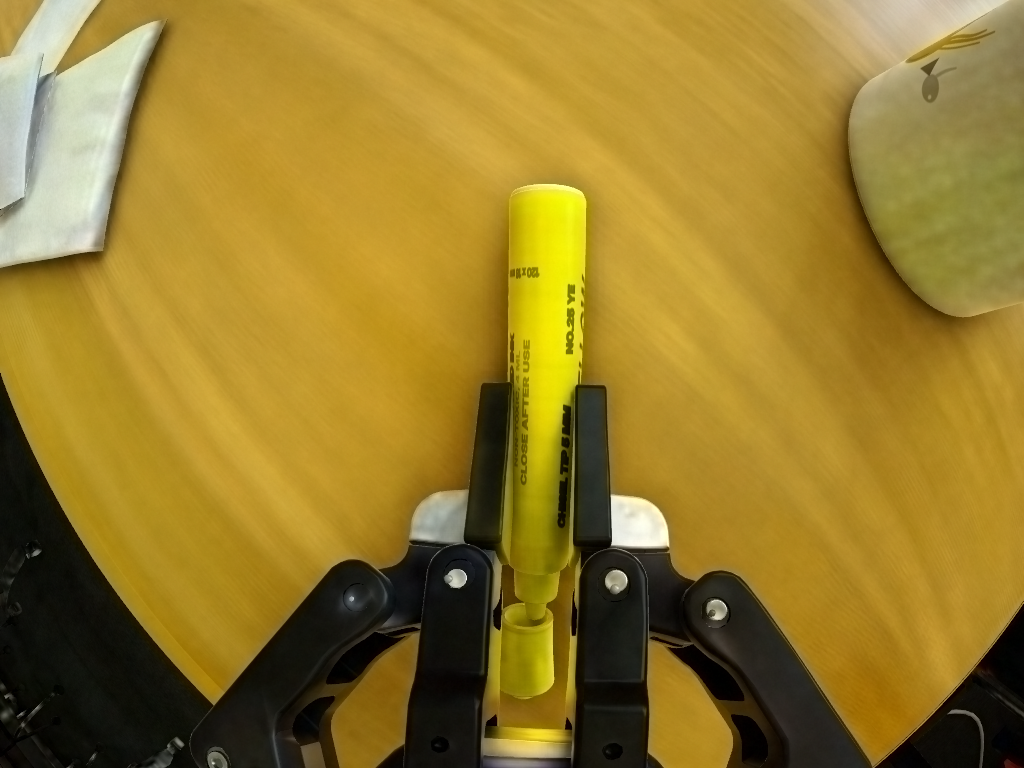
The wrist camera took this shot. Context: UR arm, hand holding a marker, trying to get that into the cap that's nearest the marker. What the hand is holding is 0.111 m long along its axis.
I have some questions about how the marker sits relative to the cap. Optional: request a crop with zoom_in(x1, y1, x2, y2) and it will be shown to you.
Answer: zoom_in(470, 530, 630, 690)
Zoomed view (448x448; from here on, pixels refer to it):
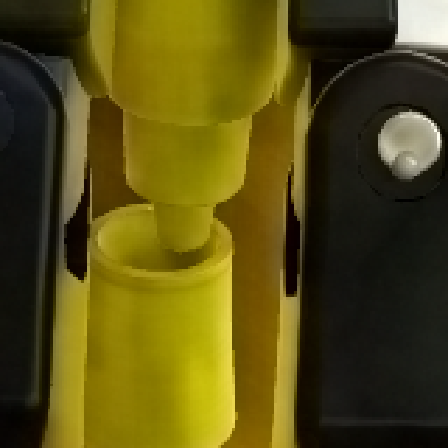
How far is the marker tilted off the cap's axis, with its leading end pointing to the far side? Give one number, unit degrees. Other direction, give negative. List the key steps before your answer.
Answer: If it were straight, the marker would be seen about 58° from end-on
It's seen about 55° from end-on
Its rear end leans 58 - 55 = 3° to the near side, so its leading end points to the far side
So: 3
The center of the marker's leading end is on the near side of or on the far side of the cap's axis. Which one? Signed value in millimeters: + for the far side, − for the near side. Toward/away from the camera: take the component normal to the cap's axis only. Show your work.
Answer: Leading end at (180, 252), cap at (158, 239)
Gap along the axis ≈ 1.7 mm
Pushed straight in, it lands at (180, 266)
Its miss has a component of 26.8 px to the near side
Scale that way ≈ 5.14 px/mm
Offset = 26.8 / 5.14 = 5.2 mm
So: -5.2
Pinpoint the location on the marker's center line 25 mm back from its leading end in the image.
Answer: (191, 31)
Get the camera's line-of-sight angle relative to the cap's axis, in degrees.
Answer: 58 deg
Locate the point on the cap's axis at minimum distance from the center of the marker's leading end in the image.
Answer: (159, 225)
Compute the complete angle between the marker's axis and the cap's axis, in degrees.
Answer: 3 deg
